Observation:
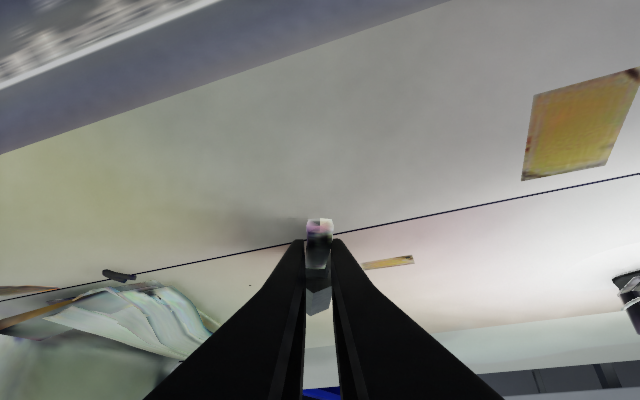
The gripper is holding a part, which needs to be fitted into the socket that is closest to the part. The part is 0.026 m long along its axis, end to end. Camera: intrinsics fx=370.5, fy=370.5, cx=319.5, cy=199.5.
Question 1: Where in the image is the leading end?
(315, 262)
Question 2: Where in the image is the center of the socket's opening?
(315, 271)
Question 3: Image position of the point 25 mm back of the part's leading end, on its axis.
(319, 227)
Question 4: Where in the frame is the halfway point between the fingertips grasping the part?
(317, 254)
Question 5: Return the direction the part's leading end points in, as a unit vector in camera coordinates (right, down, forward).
[-0.06, 0.54, 0.84]
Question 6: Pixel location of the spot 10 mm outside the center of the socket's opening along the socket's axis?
(317, 258)
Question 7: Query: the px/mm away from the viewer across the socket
2.8
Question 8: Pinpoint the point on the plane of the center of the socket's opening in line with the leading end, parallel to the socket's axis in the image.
(315, 264)
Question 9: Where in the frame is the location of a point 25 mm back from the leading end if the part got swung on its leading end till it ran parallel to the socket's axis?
(319, 225)
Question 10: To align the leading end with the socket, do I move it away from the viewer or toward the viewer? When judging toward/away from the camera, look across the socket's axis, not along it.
toward
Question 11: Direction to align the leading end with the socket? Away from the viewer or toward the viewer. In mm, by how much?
toward, 2.4 mm
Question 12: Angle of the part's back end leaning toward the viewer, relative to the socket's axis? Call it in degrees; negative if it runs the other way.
1
